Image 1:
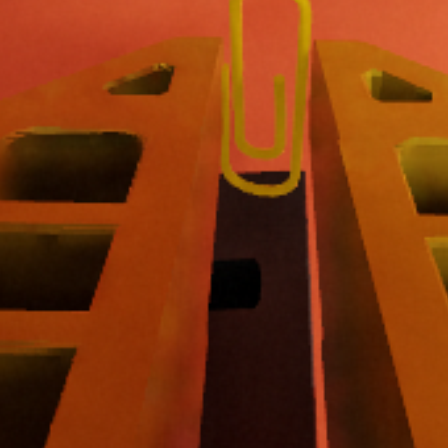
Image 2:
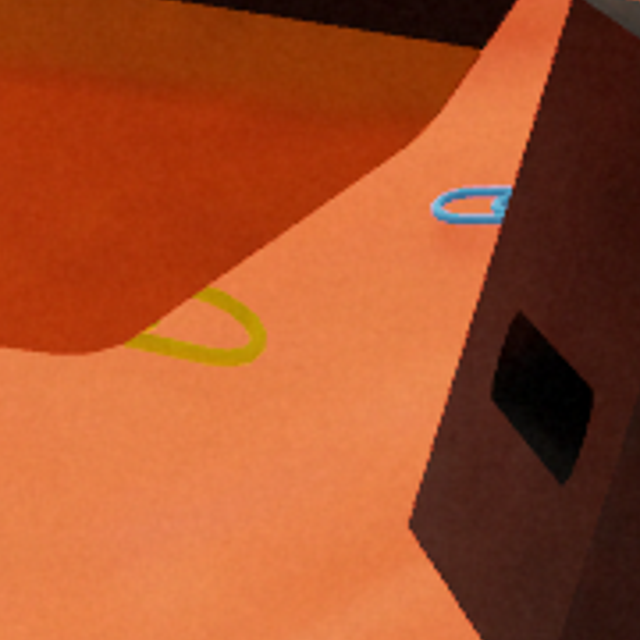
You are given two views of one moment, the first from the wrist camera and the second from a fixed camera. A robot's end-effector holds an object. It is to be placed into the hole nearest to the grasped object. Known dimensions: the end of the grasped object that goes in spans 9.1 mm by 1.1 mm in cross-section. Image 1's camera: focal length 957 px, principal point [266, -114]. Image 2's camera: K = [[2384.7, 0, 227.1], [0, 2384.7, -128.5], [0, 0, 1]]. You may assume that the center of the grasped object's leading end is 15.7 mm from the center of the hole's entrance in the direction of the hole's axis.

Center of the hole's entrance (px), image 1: [203, 284]
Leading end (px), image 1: [259, 193]
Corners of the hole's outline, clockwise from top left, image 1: [147, 262], [261, 258], [261, 308], [142, 312]
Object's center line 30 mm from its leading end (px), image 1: [260, 14]
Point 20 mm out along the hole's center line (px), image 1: [185, 192]
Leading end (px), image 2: [266, 336]
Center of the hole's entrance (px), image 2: [540, 395]
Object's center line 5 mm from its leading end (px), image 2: [193, 320]
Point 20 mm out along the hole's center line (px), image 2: [243, 340]
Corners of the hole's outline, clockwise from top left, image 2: [515, 304], [598, 396], [567, 493], [486, 393]
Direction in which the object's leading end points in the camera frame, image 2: [0.94, 0.25, 0.23]
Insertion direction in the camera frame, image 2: [0.93, 0.23, 0.28]
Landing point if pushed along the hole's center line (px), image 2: [487, 377]
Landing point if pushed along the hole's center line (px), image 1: [267, 265]
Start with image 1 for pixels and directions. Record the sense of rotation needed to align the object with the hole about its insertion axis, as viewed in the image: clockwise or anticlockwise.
anticlockwise
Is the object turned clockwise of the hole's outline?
Yes.
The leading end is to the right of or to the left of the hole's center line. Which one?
Right
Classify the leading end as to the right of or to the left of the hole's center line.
Right
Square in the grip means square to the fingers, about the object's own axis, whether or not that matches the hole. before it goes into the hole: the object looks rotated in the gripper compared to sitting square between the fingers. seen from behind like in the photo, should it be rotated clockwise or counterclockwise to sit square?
counterclockwise
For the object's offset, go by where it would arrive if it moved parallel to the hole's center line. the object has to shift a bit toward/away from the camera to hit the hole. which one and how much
toward, 1.1 mm
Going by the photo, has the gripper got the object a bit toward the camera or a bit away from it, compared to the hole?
A bit away from the camera, 1.1 mm.
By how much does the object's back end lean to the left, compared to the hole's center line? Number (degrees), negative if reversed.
-3.2
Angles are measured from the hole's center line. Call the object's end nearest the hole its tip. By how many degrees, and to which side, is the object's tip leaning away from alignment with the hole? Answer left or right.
3.2 degrees, left
